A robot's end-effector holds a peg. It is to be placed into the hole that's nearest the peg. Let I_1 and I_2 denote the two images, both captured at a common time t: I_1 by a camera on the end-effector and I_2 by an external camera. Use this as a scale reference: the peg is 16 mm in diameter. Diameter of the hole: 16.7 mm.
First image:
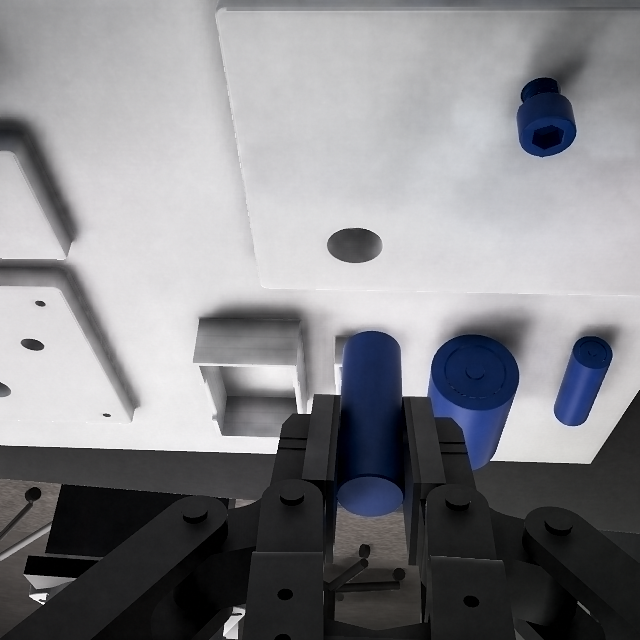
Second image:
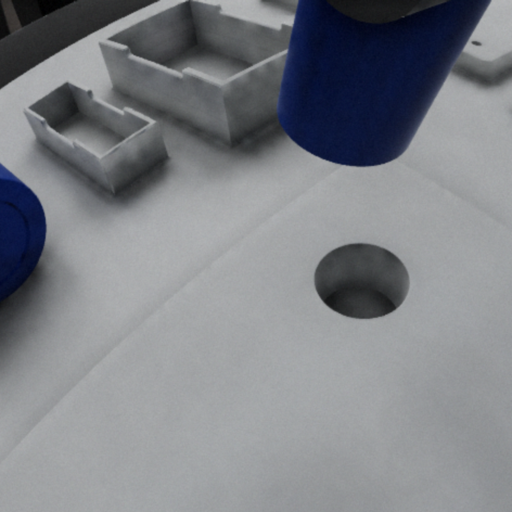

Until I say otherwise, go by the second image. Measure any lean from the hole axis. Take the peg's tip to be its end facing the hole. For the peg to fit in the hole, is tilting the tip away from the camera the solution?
No

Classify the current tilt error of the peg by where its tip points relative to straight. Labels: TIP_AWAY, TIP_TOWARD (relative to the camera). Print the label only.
TIP_AWAY

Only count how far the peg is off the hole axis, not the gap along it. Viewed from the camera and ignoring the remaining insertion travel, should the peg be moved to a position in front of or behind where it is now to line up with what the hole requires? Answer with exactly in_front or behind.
behind

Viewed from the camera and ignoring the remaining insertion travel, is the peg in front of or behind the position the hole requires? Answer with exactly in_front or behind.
in_front

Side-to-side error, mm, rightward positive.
-3.7 mm

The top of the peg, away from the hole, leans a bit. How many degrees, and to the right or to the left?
13° to the right

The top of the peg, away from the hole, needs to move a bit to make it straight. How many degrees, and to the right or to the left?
13° to the left
